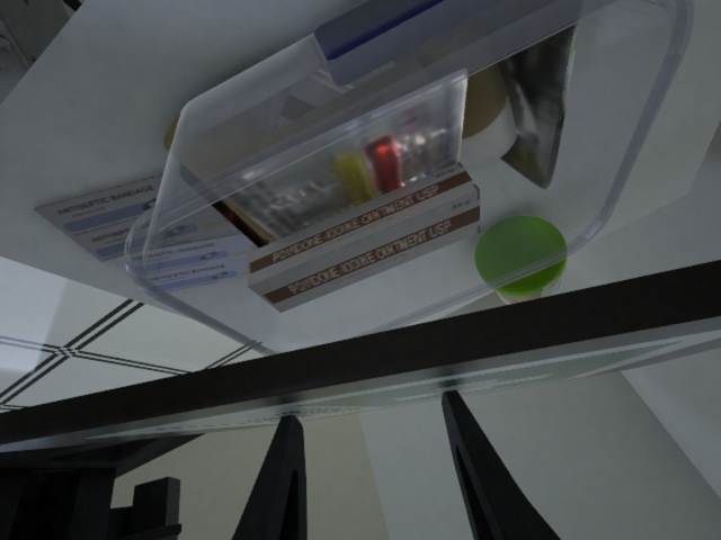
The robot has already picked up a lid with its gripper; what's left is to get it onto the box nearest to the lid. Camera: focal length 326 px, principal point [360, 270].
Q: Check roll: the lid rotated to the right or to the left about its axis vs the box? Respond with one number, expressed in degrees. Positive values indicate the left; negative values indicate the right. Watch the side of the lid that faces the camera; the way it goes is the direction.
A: 1

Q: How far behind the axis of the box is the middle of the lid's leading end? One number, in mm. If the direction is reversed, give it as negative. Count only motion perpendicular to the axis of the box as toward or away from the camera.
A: 1.1

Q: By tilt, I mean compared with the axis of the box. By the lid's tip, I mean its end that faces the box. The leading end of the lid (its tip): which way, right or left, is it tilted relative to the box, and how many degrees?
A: Right, 10°

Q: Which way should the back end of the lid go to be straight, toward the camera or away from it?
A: Toward the camera, by 9°.

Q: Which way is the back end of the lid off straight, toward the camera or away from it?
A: Away from the camera, by 9°.
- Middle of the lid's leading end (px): [380, 382]
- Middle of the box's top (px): [414, 252]
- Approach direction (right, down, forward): [-0.26, -0.77, 0.58]
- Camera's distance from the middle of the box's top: 13.4 cm
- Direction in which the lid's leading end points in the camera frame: [-0.13, -0.90, 0.43]
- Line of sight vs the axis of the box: 55 degrees
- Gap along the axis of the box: 44.2 mm
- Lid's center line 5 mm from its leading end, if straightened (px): [384, 397]
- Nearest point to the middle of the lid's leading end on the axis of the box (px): [462, 351]
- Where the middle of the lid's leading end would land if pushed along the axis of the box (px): [348, 279]
